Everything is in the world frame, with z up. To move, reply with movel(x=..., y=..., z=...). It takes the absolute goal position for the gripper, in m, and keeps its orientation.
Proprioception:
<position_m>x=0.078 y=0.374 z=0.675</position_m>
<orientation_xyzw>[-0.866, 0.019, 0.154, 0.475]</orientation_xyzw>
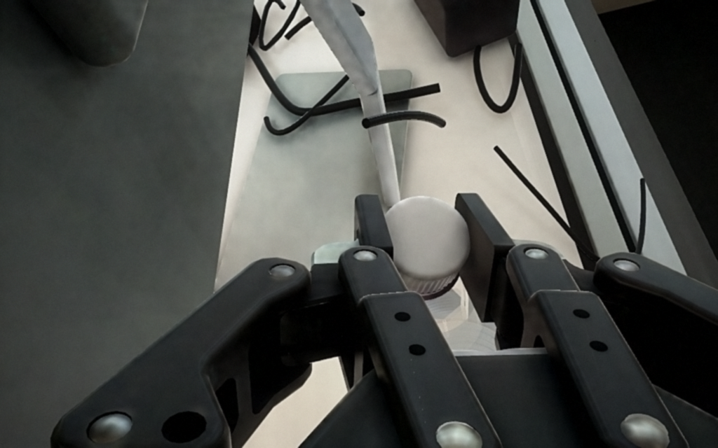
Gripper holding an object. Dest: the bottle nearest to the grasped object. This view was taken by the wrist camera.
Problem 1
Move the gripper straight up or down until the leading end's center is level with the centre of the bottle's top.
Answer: movel(x=0.078, y=0.374, z=0.657)
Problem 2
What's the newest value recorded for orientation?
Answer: [-0.866, 0.019, 0.154, 0.475]
